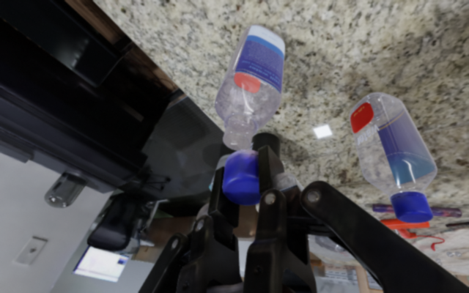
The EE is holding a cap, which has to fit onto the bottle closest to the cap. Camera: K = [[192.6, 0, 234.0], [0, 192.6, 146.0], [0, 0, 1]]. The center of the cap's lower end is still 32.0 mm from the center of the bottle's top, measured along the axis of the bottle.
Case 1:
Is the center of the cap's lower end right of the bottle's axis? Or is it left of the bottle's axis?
Right
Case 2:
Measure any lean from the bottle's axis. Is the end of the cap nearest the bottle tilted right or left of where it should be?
left
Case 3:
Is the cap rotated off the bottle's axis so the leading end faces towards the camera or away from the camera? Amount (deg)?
14° away
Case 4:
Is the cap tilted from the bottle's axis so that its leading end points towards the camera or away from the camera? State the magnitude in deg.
14° away
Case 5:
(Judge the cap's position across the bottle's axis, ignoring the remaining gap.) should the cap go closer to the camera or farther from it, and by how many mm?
farther from the camera, 15 mm
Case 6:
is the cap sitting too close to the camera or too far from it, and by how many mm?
too close to the camera, 15 mm
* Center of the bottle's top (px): (236, 141)
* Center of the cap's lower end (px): (246, 166)
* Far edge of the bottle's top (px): (235, 150)
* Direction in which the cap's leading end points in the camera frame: [0.07, -0.61, 0.79]
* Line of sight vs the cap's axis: 44°
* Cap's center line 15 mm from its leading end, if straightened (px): (243, 185)
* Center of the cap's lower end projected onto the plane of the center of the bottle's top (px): (253, 133)
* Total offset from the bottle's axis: 19 mm
